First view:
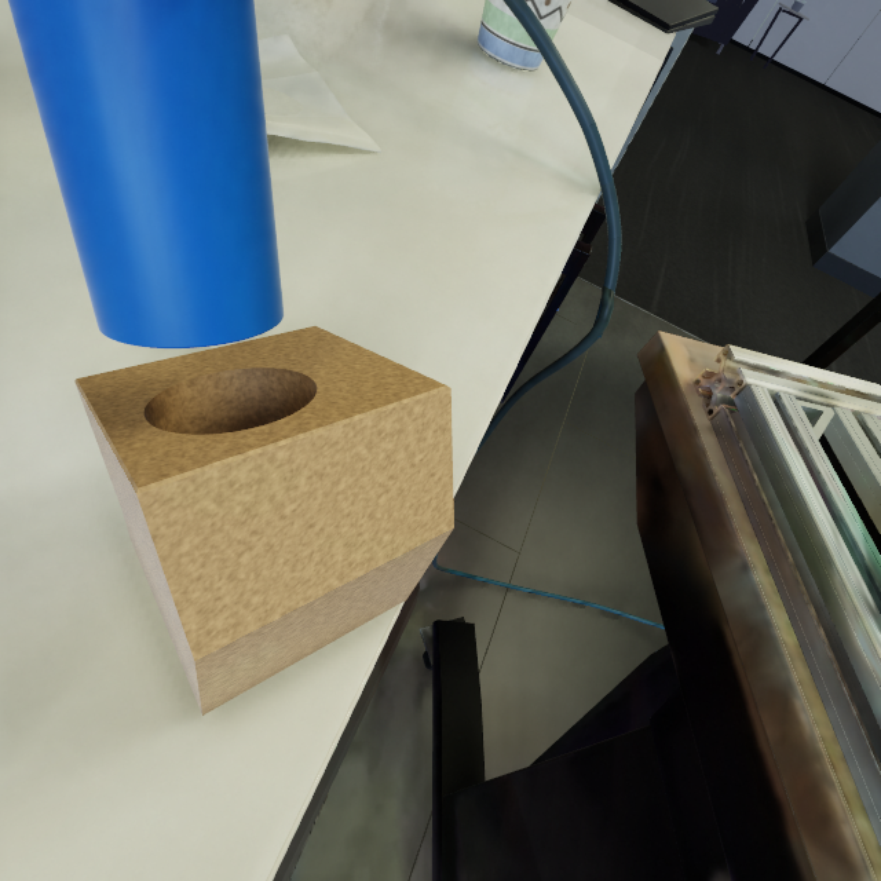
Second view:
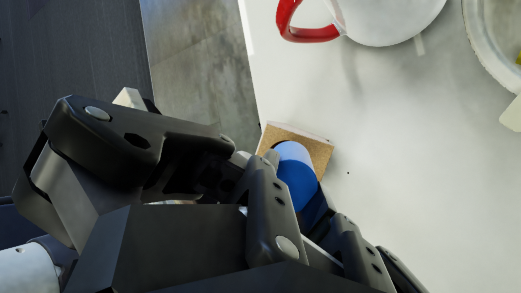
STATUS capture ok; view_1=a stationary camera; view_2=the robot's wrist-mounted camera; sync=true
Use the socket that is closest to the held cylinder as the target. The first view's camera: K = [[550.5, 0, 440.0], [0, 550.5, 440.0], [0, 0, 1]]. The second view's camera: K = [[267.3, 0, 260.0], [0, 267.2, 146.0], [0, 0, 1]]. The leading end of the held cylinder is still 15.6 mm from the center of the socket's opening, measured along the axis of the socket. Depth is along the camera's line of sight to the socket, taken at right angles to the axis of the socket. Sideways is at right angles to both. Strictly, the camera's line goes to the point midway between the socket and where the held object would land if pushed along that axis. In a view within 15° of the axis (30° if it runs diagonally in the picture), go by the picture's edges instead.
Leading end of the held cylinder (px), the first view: (196, 318)
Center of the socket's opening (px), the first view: (233, 396)
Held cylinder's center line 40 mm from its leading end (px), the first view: (144, 37)
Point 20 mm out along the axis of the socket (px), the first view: (210, 291)
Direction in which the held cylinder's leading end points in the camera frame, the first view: [-0.05, 0.86, 0.51]
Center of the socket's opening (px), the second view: (285, 159)
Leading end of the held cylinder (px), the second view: (289, 160)
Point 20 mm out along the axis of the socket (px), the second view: (287, 165)
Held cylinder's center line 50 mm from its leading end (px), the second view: (290, 182)
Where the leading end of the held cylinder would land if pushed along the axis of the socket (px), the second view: (287, 156)
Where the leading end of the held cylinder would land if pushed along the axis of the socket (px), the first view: (215, 400)
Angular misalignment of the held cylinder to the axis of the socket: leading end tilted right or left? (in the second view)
Right
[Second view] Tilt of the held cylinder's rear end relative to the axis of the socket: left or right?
Left
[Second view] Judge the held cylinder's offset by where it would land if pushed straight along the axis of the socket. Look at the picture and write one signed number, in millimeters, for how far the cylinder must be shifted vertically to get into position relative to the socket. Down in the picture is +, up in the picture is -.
+2.8 mm
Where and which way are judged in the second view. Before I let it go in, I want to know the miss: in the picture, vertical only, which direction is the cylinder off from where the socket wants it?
Up
